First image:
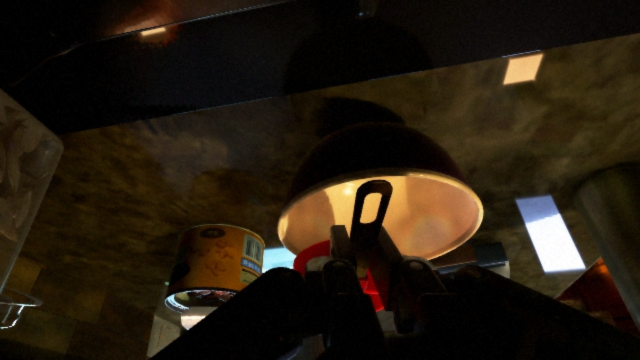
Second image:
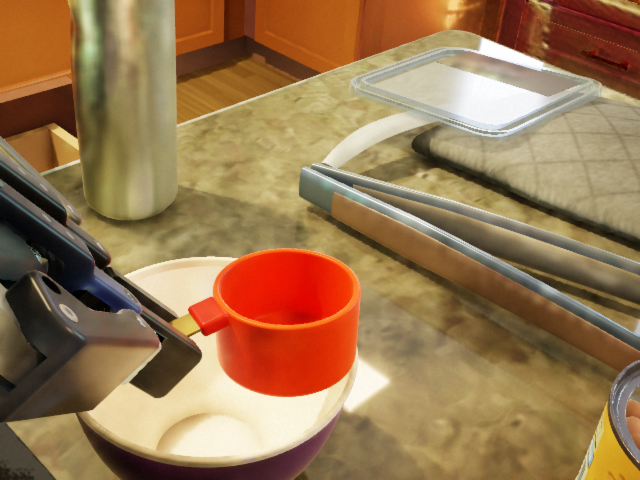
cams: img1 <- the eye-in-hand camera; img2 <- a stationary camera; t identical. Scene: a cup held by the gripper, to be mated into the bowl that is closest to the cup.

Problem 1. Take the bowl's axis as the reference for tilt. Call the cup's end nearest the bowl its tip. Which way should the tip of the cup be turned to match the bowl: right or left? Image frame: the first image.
Right
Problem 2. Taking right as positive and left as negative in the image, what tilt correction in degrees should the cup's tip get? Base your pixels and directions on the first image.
7°
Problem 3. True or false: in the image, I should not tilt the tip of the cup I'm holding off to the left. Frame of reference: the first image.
True
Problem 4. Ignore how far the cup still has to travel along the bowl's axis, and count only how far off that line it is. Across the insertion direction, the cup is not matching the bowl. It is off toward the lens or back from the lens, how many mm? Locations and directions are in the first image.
Back from the lens, 15.9 mm.
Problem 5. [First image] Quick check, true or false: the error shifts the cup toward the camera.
False
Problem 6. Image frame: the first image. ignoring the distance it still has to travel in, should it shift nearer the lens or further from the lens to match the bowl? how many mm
nearer the lens, 15.9 mm
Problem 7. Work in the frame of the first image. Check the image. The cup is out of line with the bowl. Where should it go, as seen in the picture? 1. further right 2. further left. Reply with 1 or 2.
1
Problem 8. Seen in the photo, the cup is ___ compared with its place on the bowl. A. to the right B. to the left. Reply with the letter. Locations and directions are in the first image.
B
